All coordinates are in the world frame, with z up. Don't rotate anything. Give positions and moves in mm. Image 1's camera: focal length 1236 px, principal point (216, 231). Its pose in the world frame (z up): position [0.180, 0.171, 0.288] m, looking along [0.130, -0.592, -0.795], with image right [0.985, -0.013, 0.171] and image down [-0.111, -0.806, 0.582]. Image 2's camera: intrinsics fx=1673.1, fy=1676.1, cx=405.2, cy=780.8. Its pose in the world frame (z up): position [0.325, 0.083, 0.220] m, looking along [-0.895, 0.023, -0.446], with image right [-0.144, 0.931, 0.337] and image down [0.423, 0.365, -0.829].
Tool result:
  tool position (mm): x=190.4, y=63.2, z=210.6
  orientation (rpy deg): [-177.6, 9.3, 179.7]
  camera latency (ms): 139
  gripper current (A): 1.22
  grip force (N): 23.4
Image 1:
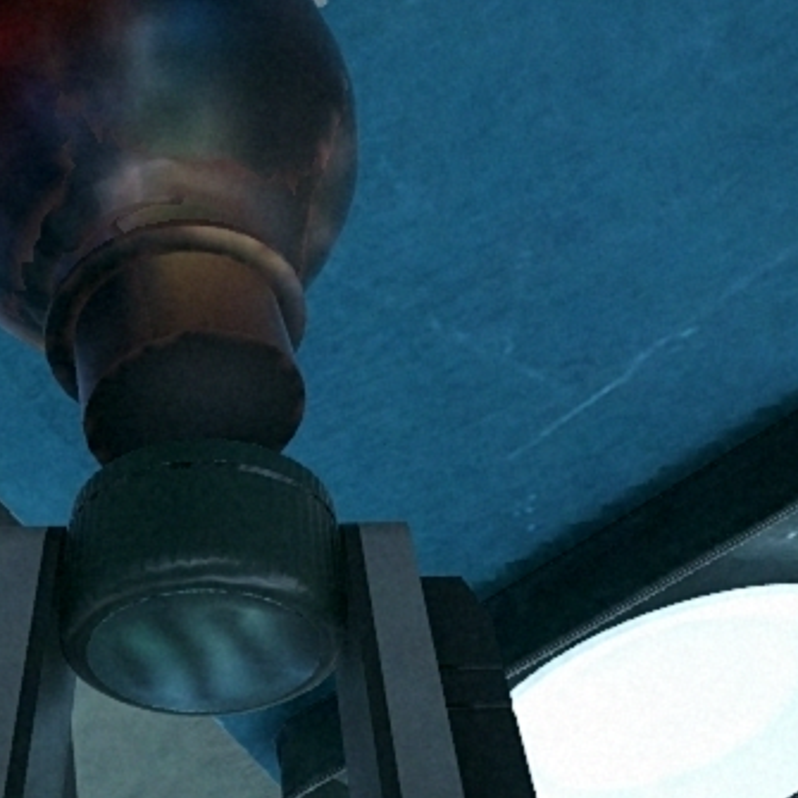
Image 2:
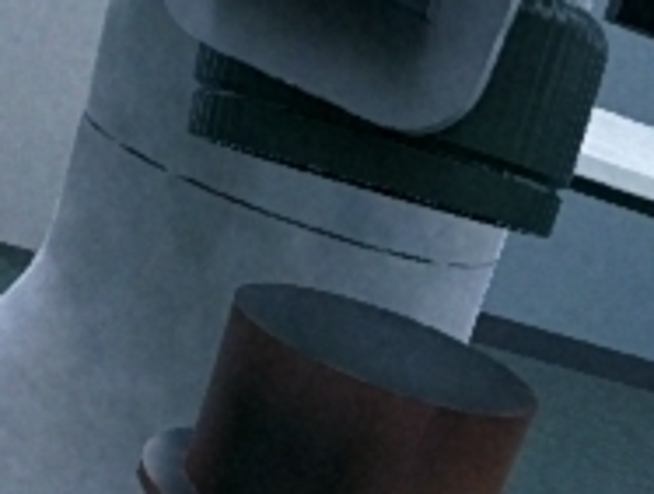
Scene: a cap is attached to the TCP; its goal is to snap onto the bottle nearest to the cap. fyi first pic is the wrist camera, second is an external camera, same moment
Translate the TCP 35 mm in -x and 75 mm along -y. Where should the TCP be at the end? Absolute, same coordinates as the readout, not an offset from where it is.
x=155.4, y=-11.8, z=210.6

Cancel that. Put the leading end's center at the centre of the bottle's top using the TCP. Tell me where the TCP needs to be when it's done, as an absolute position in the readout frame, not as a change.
x=191.4, y=68.7, z=200.2
